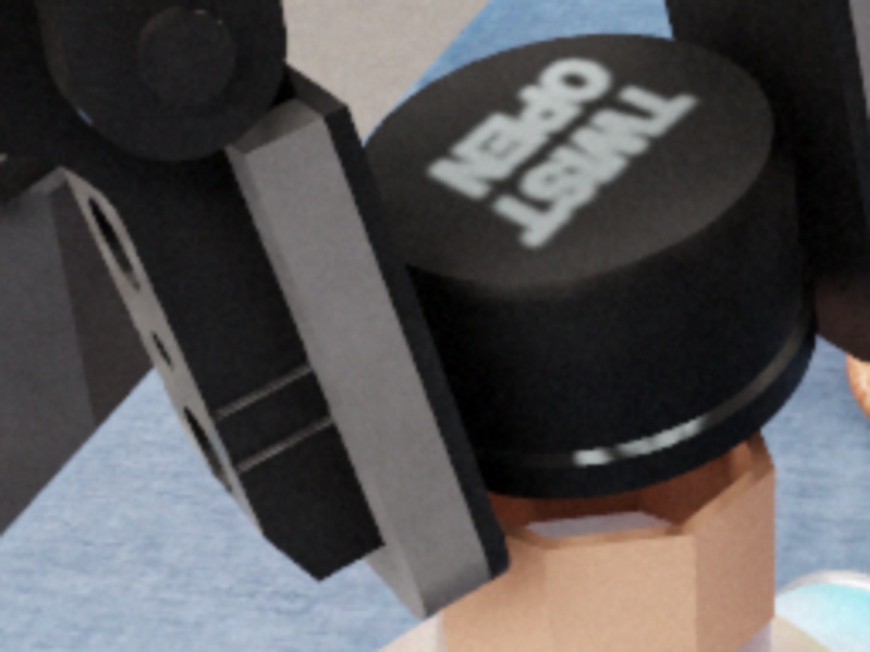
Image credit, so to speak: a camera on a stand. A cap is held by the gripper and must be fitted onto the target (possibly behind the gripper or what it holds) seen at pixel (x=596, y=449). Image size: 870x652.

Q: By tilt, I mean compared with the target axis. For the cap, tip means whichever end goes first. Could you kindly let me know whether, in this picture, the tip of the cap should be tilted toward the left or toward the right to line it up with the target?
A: The tip should be tilted toward the left.
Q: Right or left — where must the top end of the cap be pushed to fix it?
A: It must be pushed to the right.
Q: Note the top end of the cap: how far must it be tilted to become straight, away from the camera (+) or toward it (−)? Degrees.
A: 11°
